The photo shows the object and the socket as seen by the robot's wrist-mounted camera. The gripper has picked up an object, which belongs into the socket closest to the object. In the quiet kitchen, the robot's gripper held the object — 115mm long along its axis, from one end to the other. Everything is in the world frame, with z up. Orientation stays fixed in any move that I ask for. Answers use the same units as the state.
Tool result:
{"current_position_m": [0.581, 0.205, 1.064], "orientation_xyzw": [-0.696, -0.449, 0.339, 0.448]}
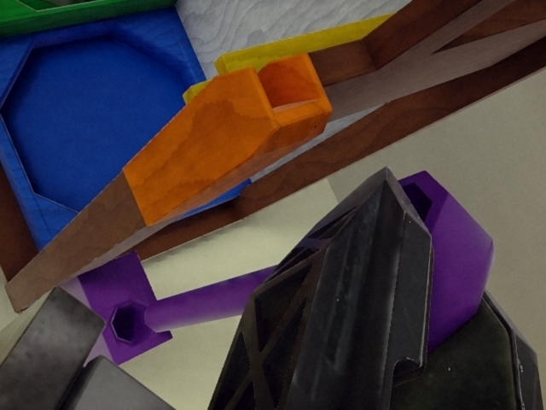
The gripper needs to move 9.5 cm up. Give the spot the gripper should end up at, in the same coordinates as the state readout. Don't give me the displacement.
[0.581, 0.205, 1.159]
